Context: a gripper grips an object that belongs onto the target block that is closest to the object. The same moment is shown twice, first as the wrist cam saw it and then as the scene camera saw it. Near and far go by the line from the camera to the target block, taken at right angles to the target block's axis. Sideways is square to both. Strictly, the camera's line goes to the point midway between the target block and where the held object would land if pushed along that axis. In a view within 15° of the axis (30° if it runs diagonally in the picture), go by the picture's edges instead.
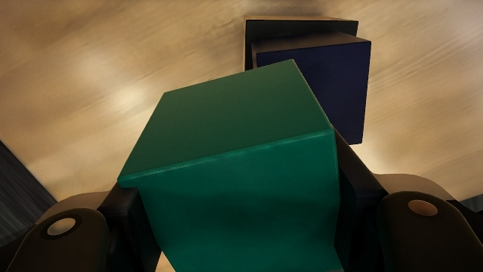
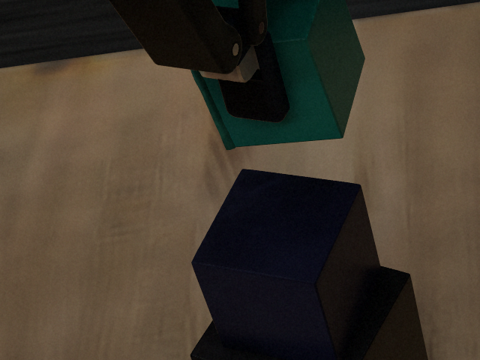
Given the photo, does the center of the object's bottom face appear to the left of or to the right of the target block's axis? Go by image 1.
left
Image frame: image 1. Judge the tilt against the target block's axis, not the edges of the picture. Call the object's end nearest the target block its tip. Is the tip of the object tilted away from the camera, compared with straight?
No
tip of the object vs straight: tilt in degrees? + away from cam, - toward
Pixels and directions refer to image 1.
-6°
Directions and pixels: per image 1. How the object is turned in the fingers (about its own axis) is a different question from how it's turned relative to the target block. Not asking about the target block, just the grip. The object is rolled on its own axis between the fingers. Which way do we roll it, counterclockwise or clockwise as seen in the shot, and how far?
Clockwise, 11°
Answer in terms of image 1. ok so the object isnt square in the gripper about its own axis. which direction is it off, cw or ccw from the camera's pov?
ccw
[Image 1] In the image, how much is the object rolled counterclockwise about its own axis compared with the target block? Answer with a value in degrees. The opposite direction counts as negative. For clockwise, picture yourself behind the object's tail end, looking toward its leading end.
9
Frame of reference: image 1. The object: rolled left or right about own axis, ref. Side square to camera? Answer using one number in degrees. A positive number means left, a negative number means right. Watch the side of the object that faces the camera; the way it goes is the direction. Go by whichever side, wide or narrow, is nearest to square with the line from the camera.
12
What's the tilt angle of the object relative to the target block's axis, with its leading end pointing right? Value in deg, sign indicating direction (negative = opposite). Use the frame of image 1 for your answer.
3
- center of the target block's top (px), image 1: (313, 102)
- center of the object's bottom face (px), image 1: (244, 132)
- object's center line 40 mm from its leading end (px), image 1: (248, 216)
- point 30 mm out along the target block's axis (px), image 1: (333, 128)
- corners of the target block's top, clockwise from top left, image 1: (255, 52), (373, 40), (363, 144), (263, 154)
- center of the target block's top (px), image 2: (276, 222)
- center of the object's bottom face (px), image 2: (295, 104)
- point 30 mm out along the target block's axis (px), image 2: (258, 164)
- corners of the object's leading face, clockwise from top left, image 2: (253, 71), (366, 58), (343, 140), (224, 151)
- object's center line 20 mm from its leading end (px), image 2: (279, 61)
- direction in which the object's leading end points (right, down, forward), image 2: [0.32, 0.72, 0.62]
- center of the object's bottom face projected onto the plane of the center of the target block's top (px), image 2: (311, 161)
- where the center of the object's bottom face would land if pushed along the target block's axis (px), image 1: (242, 106)
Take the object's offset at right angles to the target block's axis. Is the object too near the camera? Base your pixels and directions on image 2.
No
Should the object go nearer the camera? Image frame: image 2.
Yes
